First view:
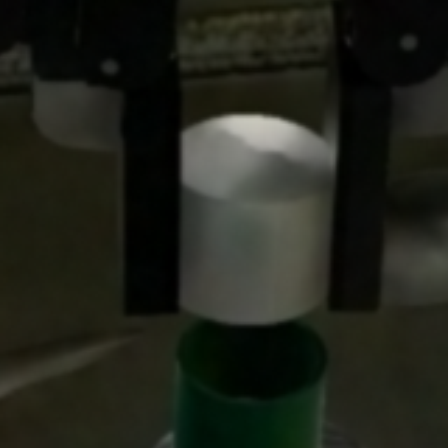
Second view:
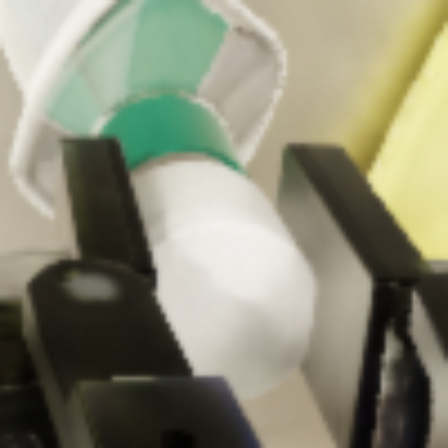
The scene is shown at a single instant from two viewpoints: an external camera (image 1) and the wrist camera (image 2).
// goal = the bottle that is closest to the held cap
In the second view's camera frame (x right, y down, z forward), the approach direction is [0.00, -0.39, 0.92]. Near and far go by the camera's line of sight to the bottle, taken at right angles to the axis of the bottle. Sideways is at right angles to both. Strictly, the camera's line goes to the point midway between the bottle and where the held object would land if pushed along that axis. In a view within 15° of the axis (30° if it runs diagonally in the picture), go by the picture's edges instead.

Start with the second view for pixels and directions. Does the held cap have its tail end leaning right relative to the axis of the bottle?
yes

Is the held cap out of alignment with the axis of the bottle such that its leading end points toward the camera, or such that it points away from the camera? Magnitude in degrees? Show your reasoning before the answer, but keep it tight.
If it were straight, the held cap would be seen about 31° from end-on
It's seen about 26° from end-on
Its tail end leans 31 - 26 = 5° toward the camera, so its leading end points away from the camera
Final answer: 5° away

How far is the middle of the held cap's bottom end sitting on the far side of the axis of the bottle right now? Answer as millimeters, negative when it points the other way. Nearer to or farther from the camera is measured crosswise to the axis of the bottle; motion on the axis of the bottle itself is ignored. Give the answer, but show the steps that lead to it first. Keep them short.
The second view: leading end at (186, 248), bottle at (180, 214)
The first view: leading end at (245, 276), bottle at (251, 354)
Let g be the gap along the axis, d the offset away from the second view's camera, and s the offset to the right in the second view
s ≈ -0.6 mm
In the second view it looks 4.1 mm out along the axis: 0.5 g + 0.86 d = 4.1
In the first view it looks 10.3 mm out along the axis: 0.75 g - 0.59 d + 0.3 s = 10.3
Solving: g = 12.2 mm, d = -2.3 mm
Final answer: -2.3
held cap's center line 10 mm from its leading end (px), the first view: (248, 213)
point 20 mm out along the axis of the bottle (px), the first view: (258, 240)
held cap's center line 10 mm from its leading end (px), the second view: (203, 283)
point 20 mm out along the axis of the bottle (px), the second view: (208, 295)
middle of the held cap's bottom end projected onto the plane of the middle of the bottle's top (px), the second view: (171, 201)
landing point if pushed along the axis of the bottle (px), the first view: (241, 345)

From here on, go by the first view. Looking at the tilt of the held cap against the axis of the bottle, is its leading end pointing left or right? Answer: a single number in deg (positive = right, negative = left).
0

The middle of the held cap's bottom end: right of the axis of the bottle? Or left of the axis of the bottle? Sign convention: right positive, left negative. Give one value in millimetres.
-1.5

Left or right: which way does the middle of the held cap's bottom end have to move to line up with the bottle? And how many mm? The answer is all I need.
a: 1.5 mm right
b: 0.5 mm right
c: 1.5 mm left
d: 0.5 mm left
a

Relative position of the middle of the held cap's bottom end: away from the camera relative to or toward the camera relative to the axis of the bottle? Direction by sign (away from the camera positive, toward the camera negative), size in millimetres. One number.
+1.8

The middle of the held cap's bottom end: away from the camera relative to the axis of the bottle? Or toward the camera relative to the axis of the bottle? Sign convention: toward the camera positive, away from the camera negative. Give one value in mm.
-1.8
